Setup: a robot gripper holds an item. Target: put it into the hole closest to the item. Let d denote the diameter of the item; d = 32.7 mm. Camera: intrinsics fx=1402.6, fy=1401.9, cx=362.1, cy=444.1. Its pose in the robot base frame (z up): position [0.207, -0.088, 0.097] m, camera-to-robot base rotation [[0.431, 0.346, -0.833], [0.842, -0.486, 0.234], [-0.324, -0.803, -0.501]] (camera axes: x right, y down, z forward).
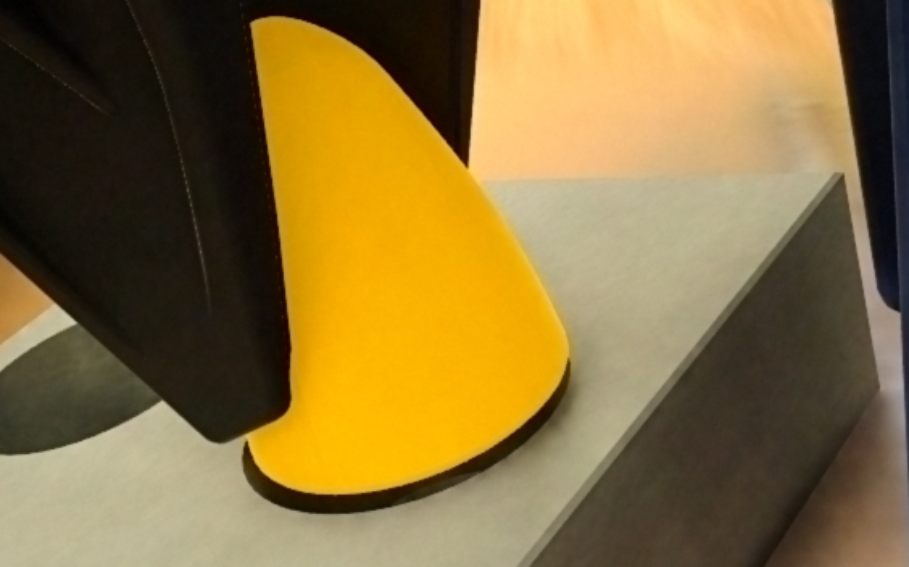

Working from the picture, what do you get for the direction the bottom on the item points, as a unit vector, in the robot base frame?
[0.02, 0.01, -1.00]

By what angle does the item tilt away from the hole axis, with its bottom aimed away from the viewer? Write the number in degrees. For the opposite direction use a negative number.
-1

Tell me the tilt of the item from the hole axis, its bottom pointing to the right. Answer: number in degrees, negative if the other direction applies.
+1

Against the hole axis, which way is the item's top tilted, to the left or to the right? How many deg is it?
Left, 1°

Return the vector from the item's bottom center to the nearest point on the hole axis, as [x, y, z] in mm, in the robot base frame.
[-1.6, -0.4, 0.0]

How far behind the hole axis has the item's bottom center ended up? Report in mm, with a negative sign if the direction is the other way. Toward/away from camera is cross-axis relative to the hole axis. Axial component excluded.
-1

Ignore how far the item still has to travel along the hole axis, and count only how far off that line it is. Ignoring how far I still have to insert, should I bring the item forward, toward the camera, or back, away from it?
I should bring it back.

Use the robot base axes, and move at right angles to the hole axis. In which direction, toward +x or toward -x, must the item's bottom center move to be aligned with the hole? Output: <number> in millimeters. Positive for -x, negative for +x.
+2
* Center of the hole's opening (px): (402, 406)
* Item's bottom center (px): (408, 396)
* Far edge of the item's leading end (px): (383, 331)
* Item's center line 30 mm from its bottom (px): (298, 116)
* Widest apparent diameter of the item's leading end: 335 px
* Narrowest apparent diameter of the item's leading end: 156 px
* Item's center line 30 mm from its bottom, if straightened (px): (303, 116)
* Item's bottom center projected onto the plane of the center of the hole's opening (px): (413, 409)
